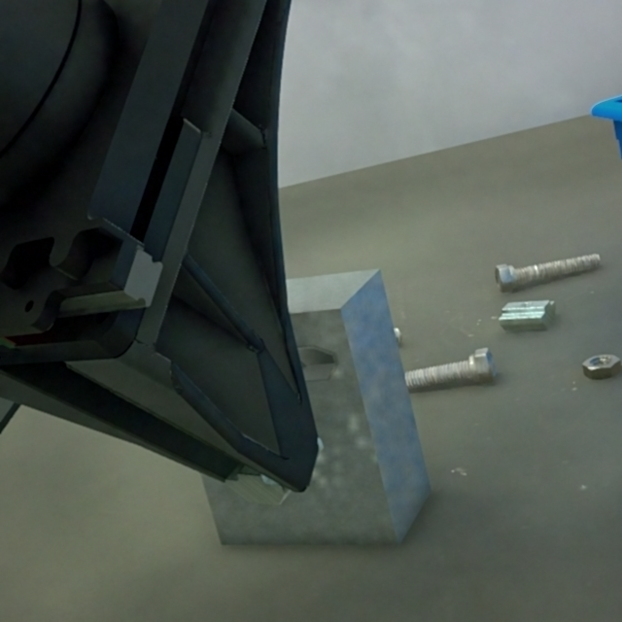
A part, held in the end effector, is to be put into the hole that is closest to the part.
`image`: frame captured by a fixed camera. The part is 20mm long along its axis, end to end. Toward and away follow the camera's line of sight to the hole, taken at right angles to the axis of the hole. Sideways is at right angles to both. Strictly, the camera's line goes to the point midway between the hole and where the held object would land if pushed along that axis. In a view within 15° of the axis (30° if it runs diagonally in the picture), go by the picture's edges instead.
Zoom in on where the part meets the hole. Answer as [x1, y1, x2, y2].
[260, 310, 520, 570]
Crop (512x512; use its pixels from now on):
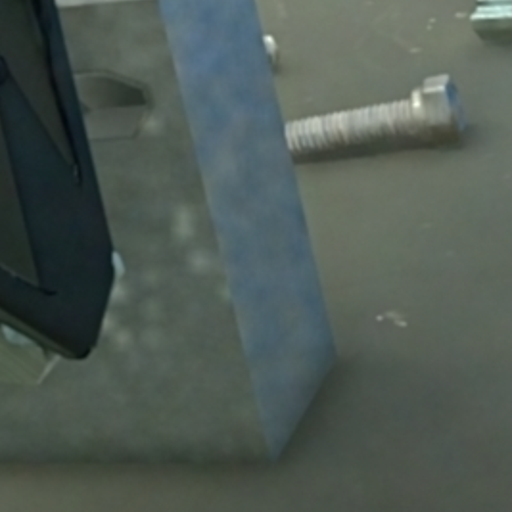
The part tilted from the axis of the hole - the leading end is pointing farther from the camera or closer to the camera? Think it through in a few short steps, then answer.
Leading end at (68, 261)
10 mm back along its center line: (29, 307)
If it were straight, that would be at (38, 296)
The difference has a component of 16.5 px farther from the camera
At about 6.09 px/mm, that's 16.5 / 6.09 = 2.7 mm
Its back end leans asin(2.7 / 10) = 16° that way, so its leading end points closer to the camera
So: closer
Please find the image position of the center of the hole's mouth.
(87, 106)
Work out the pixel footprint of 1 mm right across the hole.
6.7
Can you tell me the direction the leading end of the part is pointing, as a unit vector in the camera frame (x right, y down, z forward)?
[0.51, -0.53, 0.68]
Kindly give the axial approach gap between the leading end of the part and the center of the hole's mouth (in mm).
35.9 mm
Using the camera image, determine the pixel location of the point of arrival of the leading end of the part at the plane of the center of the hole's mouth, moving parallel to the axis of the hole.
(164, 150)
